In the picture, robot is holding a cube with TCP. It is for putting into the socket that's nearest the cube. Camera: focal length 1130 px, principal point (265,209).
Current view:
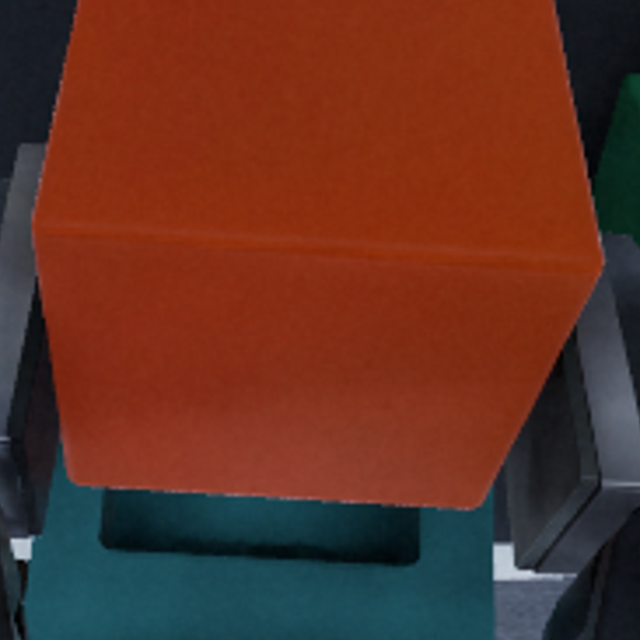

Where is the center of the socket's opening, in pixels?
(268,395)

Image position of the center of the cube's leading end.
(281,326)

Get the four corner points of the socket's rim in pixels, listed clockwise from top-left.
(127,237), (423,255), (420,567), (97,549)

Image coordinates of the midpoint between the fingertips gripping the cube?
(298,193)

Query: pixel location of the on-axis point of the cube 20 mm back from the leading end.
(295,233)

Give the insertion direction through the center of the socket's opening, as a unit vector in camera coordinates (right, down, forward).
[-0.03, 0.31, 0.95]

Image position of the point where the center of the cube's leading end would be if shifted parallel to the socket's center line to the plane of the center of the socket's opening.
(270,376)

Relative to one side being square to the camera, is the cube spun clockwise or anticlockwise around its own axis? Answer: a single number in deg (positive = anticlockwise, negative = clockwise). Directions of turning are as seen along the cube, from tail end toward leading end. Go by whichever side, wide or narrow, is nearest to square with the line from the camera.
6

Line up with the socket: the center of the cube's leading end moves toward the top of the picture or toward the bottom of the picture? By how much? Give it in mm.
Down, 3 mm

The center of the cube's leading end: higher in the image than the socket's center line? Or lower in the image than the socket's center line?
Higher

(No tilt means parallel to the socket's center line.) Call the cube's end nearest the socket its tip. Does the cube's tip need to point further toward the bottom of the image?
No

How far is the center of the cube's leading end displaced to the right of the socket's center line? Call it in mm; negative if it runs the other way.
0

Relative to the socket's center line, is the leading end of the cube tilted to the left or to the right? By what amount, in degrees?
Left, 2°

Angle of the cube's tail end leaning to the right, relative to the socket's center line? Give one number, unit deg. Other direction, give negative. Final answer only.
2
